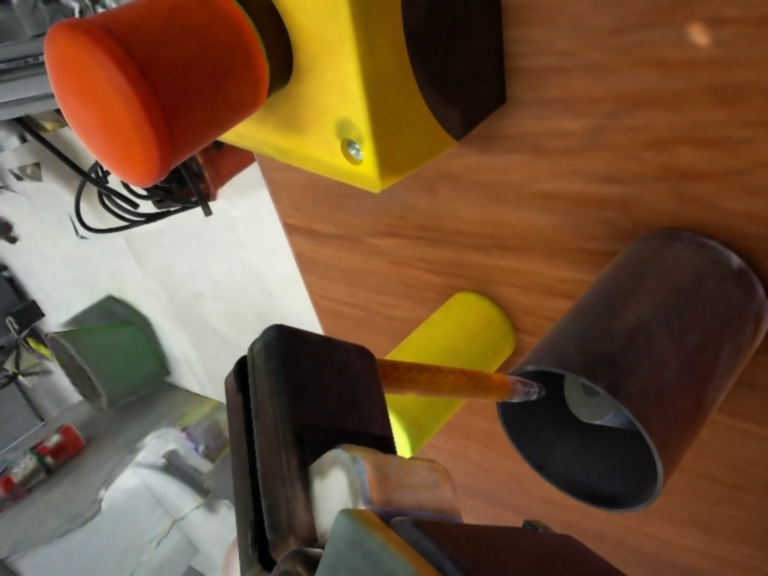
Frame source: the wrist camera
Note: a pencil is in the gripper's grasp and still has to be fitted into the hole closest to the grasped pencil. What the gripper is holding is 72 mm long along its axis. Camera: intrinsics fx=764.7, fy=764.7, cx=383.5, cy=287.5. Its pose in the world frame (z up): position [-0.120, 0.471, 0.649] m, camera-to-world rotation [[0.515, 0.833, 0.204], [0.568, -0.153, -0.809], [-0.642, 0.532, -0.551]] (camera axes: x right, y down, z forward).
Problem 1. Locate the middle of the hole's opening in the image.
(592, 383)

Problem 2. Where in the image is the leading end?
(539, 391)

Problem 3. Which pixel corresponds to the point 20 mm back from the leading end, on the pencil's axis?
(476, 385)

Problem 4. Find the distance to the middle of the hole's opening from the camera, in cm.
19.4 cm

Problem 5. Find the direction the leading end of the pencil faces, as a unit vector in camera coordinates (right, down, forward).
[0.77, 0.15, 0.62]

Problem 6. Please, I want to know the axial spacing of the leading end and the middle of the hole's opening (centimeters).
2.22

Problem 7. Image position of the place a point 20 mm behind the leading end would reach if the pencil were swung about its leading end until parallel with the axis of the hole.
(470, 378)

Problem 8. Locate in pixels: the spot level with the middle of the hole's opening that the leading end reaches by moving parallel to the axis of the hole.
(605, 403)

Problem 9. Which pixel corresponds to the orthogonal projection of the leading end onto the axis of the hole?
(526, 370)

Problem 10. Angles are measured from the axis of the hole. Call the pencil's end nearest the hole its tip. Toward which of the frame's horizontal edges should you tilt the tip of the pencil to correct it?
Toward the bottom edge

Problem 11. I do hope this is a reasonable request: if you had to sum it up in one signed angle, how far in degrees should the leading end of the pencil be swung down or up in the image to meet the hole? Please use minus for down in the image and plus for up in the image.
-3°

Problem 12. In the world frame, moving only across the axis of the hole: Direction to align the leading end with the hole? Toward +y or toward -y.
-y

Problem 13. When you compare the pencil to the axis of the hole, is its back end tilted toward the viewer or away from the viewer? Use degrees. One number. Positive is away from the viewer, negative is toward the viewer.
-6

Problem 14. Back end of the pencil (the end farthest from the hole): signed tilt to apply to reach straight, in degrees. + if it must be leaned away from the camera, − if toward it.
6°

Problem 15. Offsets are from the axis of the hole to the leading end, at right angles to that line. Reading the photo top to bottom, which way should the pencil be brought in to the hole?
Toward the top

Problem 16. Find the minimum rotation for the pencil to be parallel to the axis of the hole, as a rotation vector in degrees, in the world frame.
[4, -4, 4]

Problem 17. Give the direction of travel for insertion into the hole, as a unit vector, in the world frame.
[0.70, 0.00, -0.71]

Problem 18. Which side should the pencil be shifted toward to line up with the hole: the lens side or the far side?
the far side

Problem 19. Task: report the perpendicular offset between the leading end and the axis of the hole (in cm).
0.64
